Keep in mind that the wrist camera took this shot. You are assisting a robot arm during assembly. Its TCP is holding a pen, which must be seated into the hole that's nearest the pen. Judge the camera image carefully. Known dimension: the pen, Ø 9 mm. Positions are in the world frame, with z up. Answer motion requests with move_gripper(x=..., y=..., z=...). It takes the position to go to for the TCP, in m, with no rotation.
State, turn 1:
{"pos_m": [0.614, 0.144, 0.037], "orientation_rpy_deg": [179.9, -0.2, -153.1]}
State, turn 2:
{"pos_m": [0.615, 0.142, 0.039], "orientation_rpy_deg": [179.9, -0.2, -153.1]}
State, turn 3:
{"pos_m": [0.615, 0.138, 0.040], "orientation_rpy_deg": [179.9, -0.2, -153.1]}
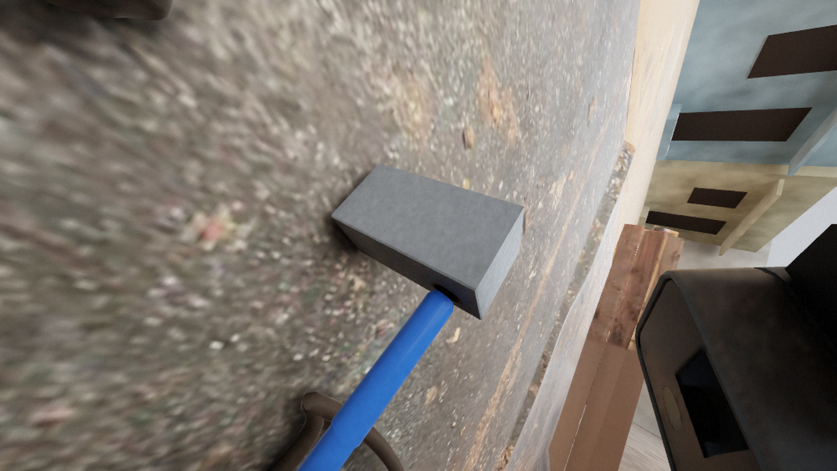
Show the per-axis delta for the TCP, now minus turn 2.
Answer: [0.000, -0.004, 0.001]
